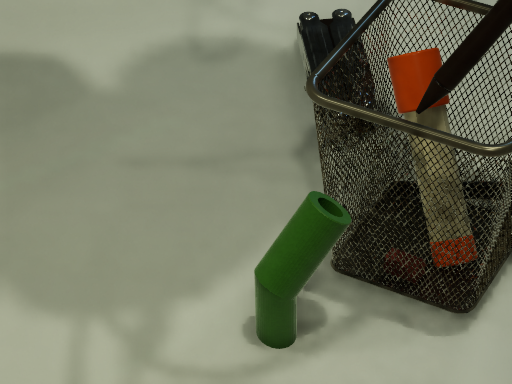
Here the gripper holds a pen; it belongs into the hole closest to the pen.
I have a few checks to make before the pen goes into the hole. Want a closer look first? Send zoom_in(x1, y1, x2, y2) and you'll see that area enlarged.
zoom_in(242, 20, 512, 290)
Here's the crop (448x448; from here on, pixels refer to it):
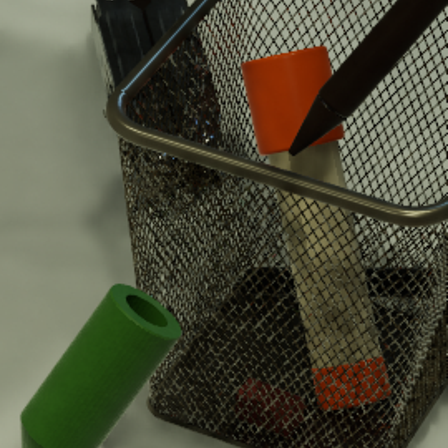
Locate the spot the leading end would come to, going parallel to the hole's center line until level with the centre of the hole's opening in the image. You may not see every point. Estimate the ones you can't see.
[168, 321]
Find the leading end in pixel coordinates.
[290, 154]
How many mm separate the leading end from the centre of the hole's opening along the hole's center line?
56.0 mm
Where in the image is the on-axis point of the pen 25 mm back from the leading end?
[354, 80]
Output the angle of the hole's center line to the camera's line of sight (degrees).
70
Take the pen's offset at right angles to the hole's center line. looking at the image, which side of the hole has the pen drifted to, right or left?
right
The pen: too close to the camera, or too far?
Too far
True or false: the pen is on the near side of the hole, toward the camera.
False
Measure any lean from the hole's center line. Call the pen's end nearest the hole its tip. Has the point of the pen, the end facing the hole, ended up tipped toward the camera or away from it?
Toward the camera
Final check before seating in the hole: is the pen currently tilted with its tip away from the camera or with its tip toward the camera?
It is tilted with its tip 3° toward the camera.
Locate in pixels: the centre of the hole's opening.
[146, 310]
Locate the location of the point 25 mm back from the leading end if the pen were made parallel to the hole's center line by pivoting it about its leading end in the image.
[347, 76]
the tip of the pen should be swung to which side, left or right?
right
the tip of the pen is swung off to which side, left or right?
left
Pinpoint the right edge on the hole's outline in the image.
[167, 325]
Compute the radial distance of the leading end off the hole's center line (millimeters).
6.9
